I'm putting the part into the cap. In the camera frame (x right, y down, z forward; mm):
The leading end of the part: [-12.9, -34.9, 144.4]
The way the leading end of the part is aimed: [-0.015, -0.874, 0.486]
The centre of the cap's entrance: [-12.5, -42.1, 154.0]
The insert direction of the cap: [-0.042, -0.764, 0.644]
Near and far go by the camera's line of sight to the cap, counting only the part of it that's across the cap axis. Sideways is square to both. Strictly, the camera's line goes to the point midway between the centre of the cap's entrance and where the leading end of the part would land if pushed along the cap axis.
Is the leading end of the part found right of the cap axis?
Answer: no
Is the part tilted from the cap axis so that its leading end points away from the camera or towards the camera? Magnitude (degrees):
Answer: towards, 11°
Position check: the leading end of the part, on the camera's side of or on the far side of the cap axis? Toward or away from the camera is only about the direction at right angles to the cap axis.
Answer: camera's side
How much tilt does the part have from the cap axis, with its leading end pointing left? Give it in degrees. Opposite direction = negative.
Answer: -1
